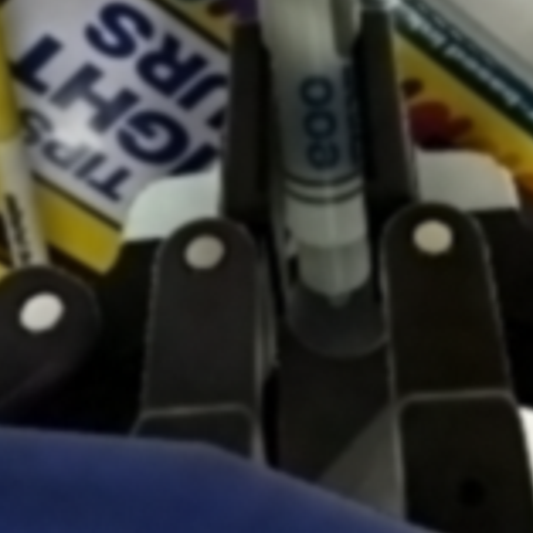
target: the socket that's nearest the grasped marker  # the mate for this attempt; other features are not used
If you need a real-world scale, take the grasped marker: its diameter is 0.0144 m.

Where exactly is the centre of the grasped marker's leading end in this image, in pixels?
[338, 303]

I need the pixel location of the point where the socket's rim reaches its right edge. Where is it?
[392, 311]

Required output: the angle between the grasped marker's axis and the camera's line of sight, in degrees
45°

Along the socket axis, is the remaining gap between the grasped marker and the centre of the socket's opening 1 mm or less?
Yes

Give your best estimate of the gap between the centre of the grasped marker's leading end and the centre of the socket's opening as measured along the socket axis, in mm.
0.7 mm

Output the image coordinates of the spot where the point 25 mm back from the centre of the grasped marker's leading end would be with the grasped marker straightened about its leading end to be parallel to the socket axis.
[342, 197]

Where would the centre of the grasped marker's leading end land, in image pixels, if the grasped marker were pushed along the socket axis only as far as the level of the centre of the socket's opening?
[338, 306]

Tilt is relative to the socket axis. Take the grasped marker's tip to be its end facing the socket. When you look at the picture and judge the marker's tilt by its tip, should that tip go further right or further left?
The tip should go further left.

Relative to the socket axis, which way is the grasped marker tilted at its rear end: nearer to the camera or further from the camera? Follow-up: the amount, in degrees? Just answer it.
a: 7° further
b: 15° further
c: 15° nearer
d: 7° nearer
a

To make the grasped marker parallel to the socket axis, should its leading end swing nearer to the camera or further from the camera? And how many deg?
Further, 7°

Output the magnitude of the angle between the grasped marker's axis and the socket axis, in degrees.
9°
